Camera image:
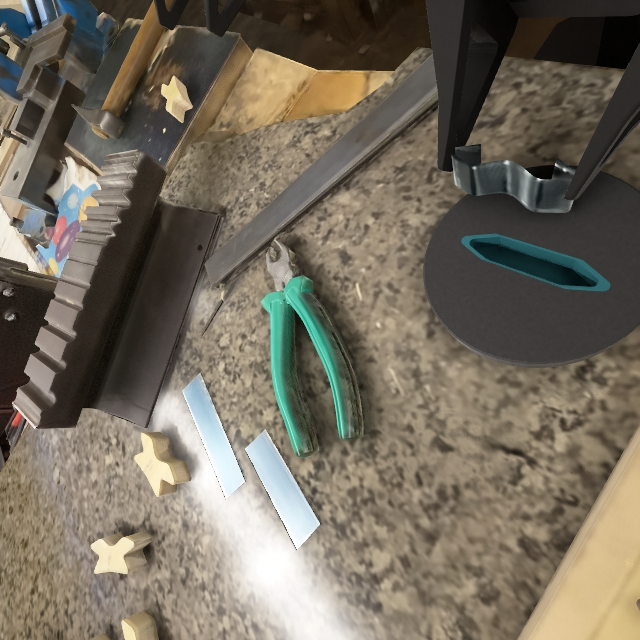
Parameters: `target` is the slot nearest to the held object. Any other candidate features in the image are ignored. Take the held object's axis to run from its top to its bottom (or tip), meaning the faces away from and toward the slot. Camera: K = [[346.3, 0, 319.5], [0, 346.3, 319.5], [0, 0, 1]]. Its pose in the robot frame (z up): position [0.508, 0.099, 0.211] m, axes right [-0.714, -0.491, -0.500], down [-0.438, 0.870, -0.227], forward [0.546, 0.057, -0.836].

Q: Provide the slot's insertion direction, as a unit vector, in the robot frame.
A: [0.00, 0.00, -1.00]
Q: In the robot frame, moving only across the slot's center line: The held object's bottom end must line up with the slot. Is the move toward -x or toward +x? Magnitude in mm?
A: 25.1 mm -x
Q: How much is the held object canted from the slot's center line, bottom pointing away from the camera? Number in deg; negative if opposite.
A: -7
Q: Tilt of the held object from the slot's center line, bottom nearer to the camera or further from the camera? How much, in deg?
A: 7 deg nearer
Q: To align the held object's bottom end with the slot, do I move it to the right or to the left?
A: right
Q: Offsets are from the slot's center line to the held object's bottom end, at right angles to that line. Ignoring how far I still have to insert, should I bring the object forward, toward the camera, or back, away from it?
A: I should bring it forward.
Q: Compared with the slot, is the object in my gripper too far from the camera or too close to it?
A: It's too far from the camera.
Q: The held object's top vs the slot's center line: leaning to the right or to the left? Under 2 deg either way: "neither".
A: right
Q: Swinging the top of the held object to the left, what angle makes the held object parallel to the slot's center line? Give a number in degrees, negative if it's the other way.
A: +5
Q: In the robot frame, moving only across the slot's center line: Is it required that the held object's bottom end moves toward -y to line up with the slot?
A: no
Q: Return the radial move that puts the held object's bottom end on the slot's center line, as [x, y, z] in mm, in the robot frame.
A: [-25.1, 28.7, 0.0]
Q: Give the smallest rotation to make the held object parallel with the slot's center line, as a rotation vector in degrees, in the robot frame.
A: [-8, 2, 0]
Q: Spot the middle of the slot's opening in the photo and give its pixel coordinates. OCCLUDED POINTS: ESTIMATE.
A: (528, 259)
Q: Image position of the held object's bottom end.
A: (507, 193)
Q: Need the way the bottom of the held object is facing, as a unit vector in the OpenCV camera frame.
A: [0.40, 0.34, 0.85]
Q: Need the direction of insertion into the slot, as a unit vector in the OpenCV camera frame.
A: [0.50, 0.23, 0.84]
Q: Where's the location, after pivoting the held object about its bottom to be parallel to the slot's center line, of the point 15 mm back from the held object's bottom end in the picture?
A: (506, 177)
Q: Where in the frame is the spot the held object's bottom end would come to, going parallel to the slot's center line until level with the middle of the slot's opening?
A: (507, 197)
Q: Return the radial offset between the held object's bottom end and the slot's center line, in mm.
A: 38.2
